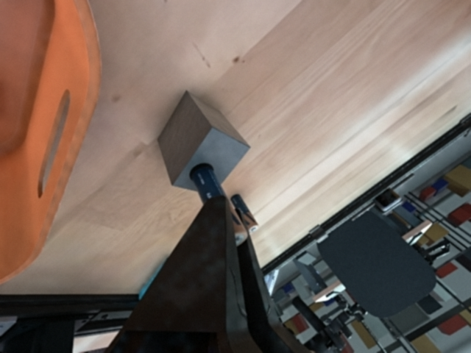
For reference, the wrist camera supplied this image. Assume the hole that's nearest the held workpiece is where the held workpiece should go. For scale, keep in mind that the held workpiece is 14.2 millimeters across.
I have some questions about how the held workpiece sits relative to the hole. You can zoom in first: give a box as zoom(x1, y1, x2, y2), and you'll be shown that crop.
zoom(150, 120, 250, 220)
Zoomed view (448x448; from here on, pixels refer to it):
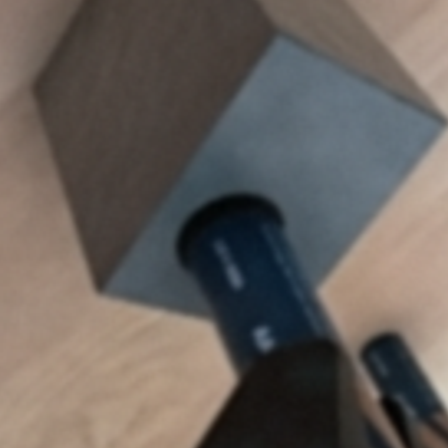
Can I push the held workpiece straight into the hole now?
No. Move the held workpiece 1.8 mm nearer to the camera. Then push it straight in.
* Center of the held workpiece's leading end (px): [236, 249]
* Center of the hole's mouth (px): [231, 238]
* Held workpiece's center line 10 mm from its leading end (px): [259, 296]
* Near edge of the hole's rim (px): [212, 199]
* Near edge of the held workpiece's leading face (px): [219, 215]
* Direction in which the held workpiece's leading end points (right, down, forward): [-0.41, -0.64, 0.64]
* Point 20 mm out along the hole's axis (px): [280, 338]
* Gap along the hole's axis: 0.6 mm
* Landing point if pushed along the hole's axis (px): [235, 246]
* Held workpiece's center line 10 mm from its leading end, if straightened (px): [259, 296]
